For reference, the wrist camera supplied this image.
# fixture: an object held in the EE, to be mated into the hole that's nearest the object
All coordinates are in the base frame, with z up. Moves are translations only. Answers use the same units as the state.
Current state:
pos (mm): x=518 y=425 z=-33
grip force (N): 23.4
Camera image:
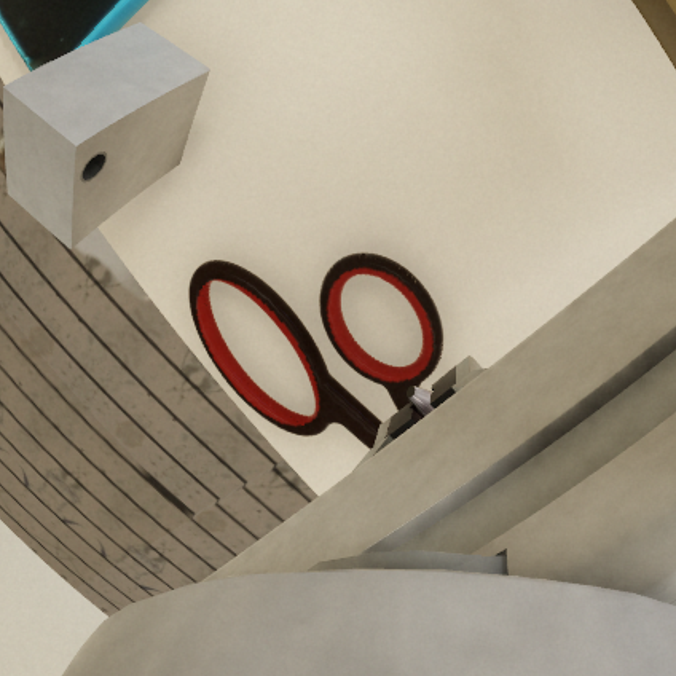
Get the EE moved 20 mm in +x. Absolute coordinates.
x=538 y=425 z=-33
